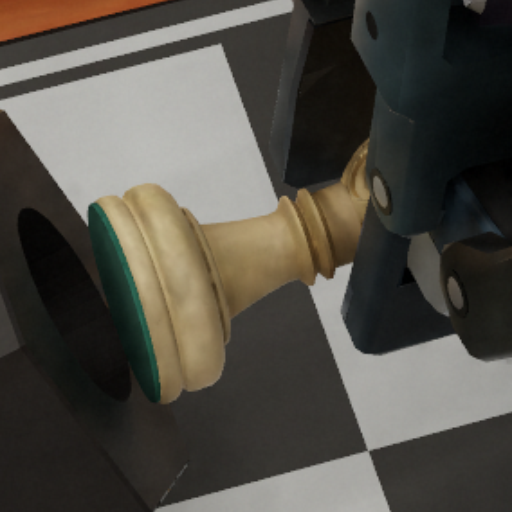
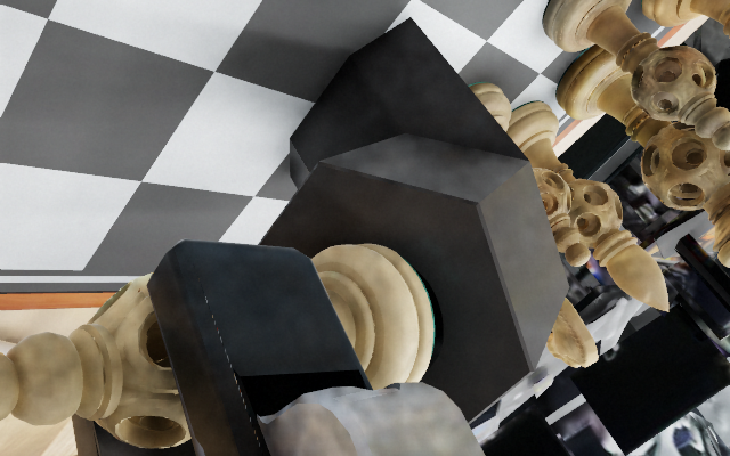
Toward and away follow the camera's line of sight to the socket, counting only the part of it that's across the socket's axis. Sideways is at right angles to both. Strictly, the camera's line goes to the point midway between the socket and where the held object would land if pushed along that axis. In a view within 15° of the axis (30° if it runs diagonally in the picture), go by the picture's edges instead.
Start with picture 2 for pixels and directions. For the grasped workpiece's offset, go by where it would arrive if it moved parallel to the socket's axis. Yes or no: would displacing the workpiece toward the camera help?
No

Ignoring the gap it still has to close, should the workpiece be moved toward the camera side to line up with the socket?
No

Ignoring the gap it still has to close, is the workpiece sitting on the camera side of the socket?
Yes

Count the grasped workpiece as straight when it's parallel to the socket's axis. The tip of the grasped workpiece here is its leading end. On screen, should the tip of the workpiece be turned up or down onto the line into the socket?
up

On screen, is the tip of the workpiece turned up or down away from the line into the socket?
down

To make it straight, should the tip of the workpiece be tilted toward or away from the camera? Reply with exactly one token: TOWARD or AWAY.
AWAY

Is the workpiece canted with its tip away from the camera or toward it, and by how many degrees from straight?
Tip toward the camera, 3°

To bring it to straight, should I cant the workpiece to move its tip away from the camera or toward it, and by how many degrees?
Tip away from the camera, 3°
